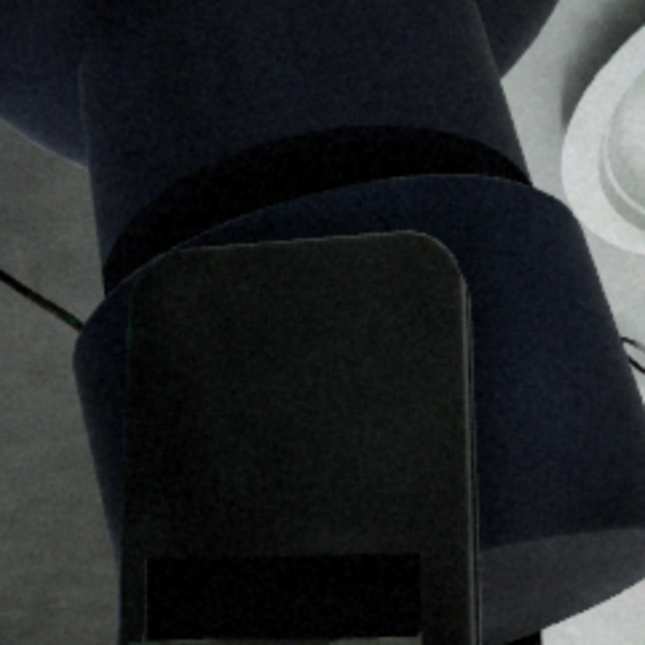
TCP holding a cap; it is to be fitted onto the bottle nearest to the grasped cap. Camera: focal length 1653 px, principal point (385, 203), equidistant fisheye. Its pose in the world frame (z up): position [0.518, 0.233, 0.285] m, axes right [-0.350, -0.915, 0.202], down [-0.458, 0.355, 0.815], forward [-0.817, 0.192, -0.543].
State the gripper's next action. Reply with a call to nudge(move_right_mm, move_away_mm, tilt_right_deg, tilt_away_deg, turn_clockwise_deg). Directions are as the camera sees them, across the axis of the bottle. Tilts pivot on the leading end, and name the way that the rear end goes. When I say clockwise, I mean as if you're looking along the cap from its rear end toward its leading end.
nudge(0.4, 0.4, -3, -8, 0)

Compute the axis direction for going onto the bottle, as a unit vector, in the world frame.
[0.00, 0.00, -1.00]

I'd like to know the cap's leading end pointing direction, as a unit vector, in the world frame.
[0.14, 0.02, -0.99]

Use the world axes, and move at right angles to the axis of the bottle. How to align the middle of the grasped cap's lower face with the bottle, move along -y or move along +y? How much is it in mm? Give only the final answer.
0 mm
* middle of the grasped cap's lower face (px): (328, 303)
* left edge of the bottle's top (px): (106, 308)
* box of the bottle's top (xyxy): [103, 124, 539, 371]
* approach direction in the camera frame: [-0.20, -0.82, 0.54]
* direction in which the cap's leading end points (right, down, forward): [-0.27, -0.87, 0.42]
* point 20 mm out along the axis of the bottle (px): (372, 480)
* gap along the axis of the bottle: 4 mm
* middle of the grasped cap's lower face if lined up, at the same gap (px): (333, 304)
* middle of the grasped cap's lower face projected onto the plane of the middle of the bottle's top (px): (319, 260)
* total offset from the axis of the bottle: 1 mm
